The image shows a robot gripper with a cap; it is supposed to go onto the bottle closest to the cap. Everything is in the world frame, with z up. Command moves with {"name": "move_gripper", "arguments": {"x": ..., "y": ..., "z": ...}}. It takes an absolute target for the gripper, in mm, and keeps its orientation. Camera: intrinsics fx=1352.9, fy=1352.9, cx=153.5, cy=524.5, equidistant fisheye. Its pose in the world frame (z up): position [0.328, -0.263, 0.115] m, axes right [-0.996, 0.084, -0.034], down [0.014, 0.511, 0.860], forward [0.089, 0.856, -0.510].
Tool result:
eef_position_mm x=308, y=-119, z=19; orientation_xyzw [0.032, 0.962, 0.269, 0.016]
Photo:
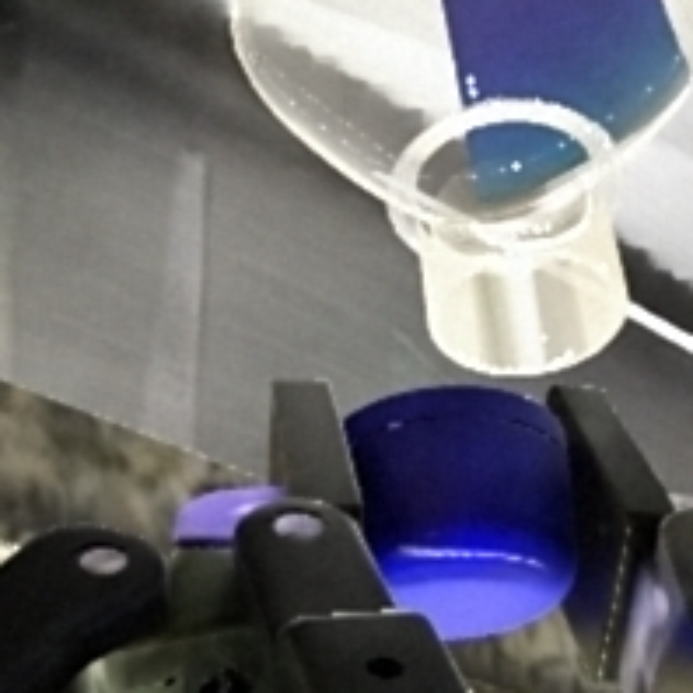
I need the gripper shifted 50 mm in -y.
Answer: {"name": "move_gripper", "arguments": {"x": 308, "y": -169, "z": 19}}
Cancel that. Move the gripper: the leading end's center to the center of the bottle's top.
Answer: {"name": "move_gripper", "arguments": {"x": 297, "y": -126, "z": 4}}
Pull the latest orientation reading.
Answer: [0.032, 0.962, 0.269, 0.016]
